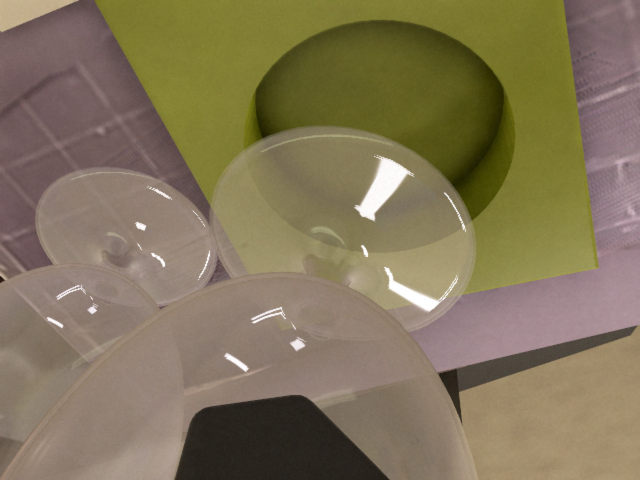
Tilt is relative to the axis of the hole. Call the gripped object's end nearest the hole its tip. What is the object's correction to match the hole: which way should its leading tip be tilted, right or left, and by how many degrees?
Left, 7.9 degrees
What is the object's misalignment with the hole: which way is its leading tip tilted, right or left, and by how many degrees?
Right, 7.9 degrees
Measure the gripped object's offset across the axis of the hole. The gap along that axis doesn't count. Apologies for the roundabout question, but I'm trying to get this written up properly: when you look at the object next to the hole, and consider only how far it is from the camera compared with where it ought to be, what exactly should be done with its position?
Move it closer to the camera
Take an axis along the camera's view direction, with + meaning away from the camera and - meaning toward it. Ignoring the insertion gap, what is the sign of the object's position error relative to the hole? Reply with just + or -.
+
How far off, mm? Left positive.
9 mm
